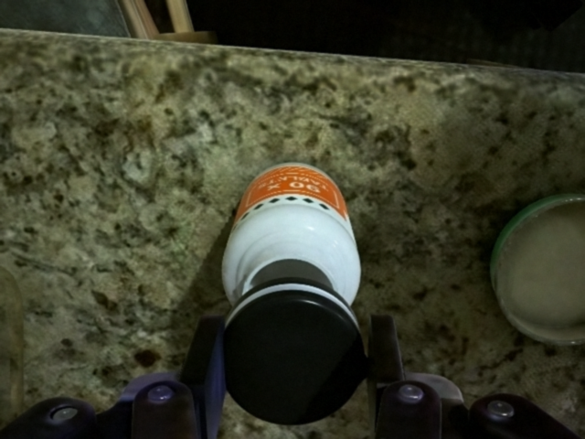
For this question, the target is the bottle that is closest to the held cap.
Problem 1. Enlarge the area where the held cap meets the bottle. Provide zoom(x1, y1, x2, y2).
zoom(160, 200, 390, 430)
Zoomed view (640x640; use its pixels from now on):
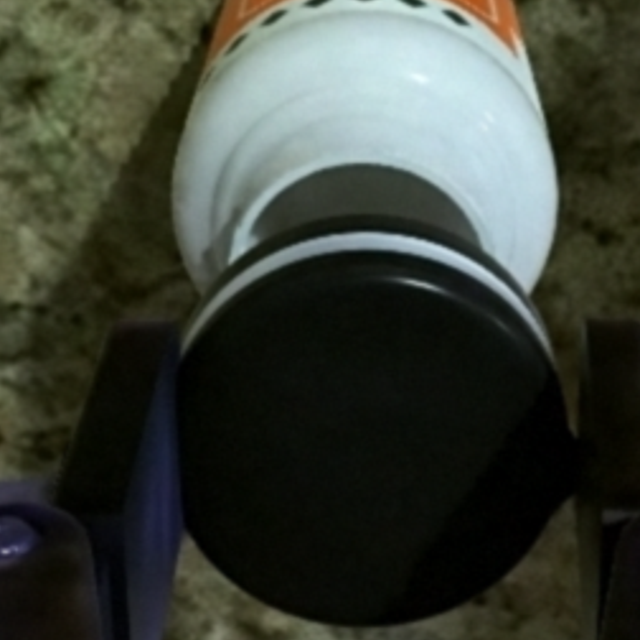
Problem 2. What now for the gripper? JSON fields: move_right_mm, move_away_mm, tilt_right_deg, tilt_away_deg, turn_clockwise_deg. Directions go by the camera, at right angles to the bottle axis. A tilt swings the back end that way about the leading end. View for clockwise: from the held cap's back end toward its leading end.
{"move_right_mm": -0.6, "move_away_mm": -2.3, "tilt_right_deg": -1, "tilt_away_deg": 0, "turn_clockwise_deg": 0}
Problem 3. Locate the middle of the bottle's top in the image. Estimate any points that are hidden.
(362, 280)
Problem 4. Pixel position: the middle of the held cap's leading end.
(365, 390)
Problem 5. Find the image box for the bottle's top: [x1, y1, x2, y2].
[227, 152, 497, 402]
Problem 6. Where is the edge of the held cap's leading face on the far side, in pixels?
(361, 559)
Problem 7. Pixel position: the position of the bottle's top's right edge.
(498, 283)
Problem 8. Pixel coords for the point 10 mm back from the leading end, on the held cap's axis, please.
(366, 437)
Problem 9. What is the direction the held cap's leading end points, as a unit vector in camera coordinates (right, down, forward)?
[-0.01, -0.28, 0.96]
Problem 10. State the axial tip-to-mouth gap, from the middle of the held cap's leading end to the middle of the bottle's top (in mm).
23 mm
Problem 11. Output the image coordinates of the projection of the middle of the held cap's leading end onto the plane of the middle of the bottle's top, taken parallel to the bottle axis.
(366, 298)
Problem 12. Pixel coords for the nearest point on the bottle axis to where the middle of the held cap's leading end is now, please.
(360, 370)
